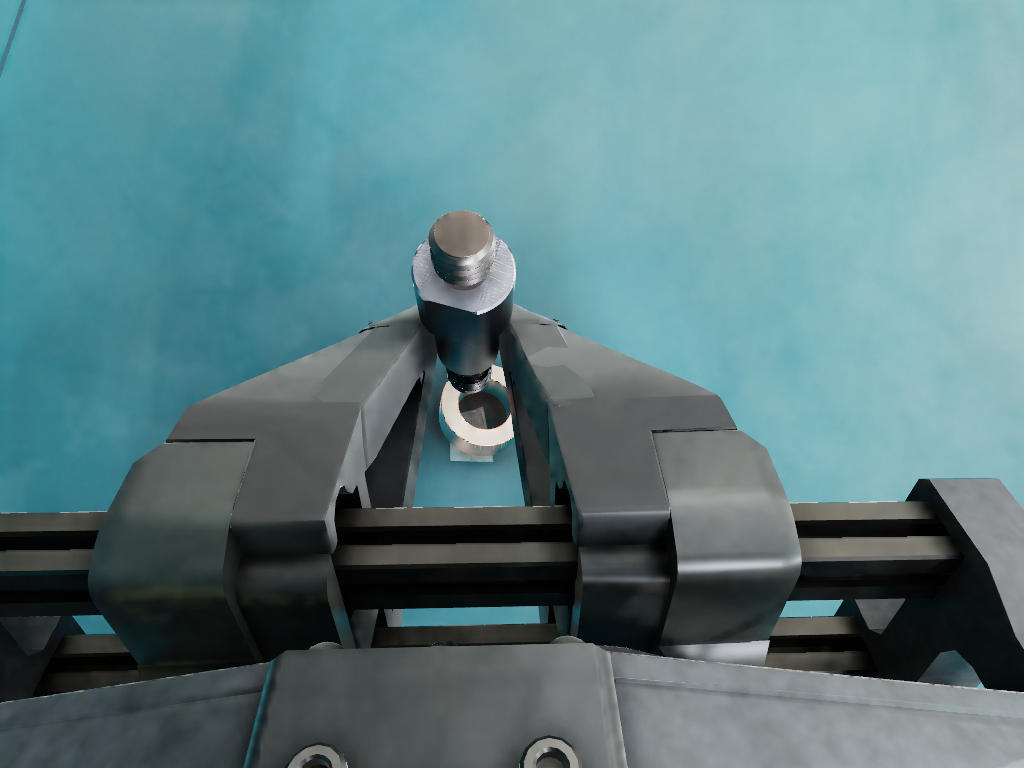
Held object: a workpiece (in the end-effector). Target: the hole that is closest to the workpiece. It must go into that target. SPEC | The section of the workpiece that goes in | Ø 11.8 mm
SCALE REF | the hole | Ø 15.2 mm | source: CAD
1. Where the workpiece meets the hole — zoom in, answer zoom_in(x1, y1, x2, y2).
zoom_in(390, 260, 590, 460)
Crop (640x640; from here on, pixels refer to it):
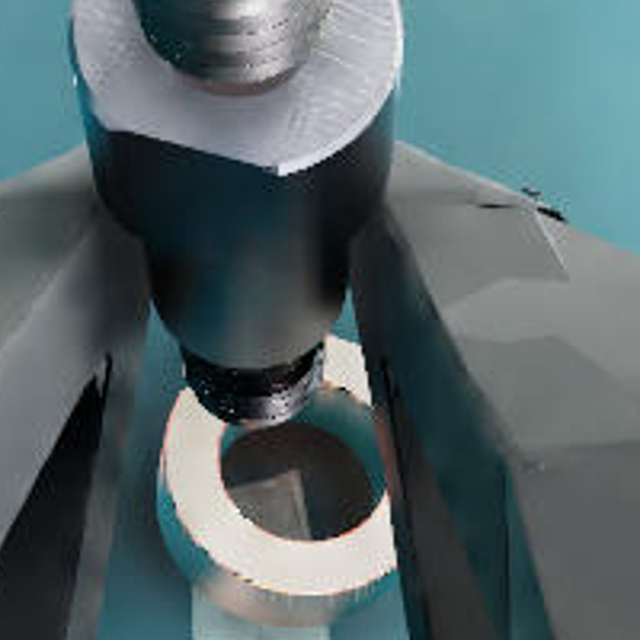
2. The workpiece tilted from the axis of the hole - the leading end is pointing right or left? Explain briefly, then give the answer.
Leading end at [255, 370]
50 mm back along its center line: [239, 72]
If it were straight, that would be at [338, 47]
The difference has a component of 86.7 px left
At about 16.21 px/mm, that's 86.7 / 16.21 = 5.3 mm
Its back end leans asin(5.3 / 50) = 6° that way, so its leading end points right
Final answer: Right
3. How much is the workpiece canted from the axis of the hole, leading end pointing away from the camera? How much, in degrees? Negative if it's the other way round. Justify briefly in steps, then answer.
Leading end at [255, 370]
50 mm back along its center line: [239, 72]
If it were straight, that would be at [338, 47]
The difference has a component of 49.3 px towards the camera
At about 13.73 px/mm, that's 49.3 / 13.73 = 3.6 mm
Its back end leans asin(3.6 / 50) = 4° that way, so its leading end points away from the camera
Final answer: 4
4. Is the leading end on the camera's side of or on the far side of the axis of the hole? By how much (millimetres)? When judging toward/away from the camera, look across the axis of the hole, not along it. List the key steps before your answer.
Leading end at [255, 370], hole at [305, 459]
Gap along the axis ≈ 11.1 mm
Pushed straight in, it lands at [242, 420]
Its miss has a component of 19.0 px away from the camera
Scale that way ≈ 10.44 px/mm
Offset = 19.0 / 10.44 = 1.8 mm
Final answer: Far side, 1.8 mm
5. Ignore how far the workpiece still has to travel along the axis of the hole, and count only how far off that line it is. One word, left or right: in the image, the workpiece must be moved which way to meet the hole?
right
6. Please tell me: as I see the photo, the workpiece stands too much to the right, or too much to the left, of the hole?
Too much to the left
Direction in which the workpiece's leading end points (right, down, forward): [-0.04, 0.35, 0.93]
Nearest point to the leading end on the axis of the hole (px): [321, 410]
